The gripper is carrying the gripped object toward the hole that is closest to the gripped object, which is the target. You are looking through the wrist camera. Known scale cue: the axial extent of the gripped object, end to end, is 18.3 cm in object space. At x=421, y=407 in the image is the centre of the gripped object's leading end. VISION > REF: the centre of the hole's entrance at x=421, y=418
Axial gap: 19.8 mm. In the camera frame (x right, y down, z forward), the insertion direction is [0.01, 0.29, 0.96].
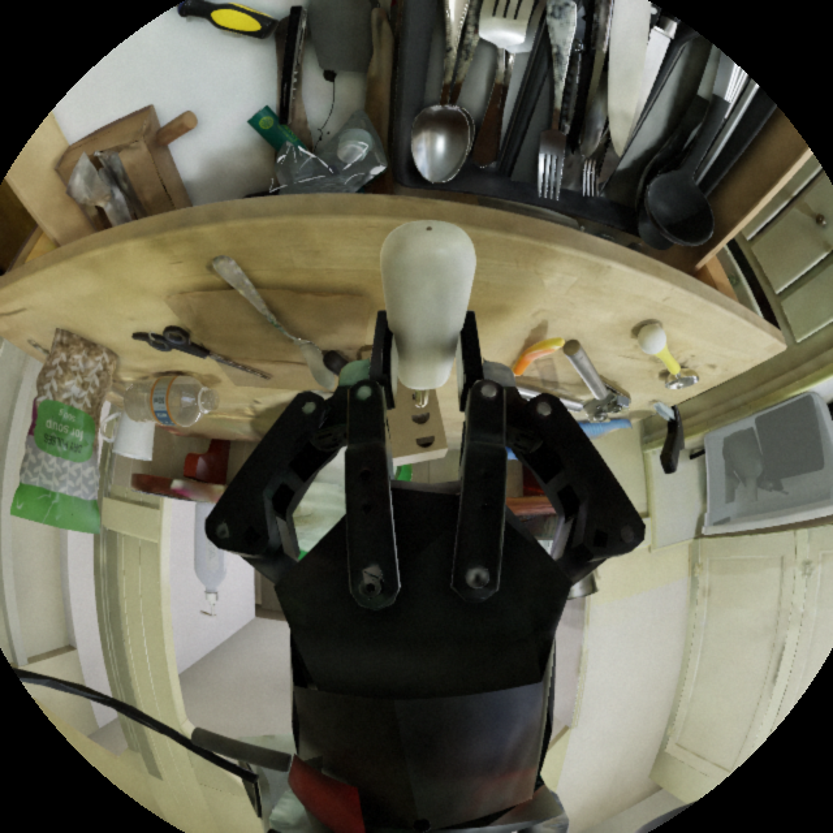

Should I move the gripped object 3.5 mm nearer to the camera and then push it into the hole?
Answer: Not yet. Swing the gripped object's rear end 3° further from the camera, pivoting on its leading end. Then make that move, and guide it straight in.
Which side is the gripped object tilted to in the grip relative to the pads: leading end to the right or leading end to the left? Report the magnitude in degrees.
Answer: 1° left
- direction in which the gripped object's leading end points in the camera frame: [0.00, 0.24, 0.97]
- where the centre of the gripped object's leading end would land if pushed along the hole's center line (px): x=421, y=414
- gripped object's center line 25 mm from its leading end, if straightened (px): x=421, y=396
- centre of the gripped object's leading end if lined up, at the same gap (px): x=421, y=411
